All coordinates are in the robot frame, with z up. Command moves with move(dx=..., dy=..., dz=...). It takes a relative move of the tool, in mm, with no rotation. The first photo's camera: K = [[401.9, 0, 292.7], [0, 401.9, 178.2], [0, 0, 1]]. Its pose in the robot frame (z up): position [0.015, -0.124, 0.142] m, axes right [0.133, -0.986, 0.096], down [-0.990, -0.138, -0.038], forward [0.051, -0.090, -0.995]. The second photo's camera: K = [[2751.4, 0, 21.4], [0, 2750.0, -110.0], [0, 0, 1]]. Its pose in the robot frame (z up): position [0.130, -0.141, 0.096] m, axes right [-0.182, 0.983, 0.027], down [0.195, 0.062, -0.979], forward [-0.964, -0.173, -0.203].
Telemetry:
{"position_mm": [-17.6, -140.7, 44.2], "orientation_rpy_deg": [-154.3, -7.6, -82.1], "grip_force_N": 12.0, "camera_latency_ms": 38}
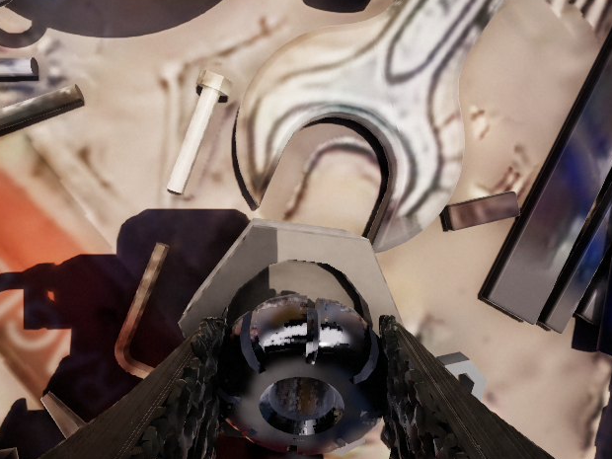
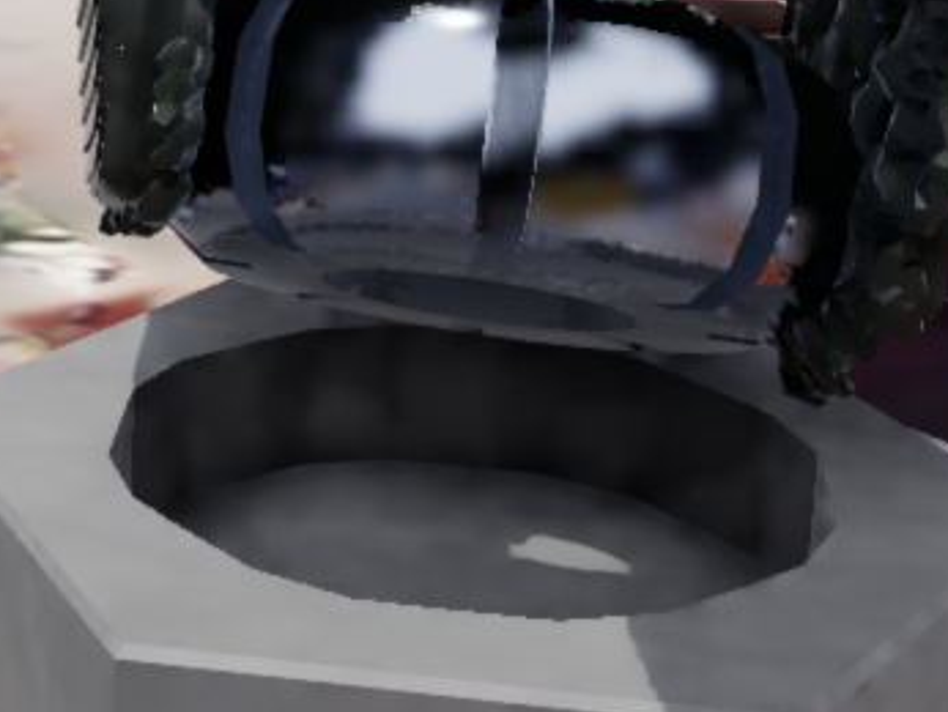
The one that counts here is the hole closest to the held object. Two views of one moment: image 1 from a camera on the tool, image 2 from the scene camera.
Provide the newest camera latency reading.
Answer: 38 ms
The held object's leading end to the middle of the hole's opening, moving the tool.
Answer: move(dx=0.1, dy=-0.1, dz=-9.3)
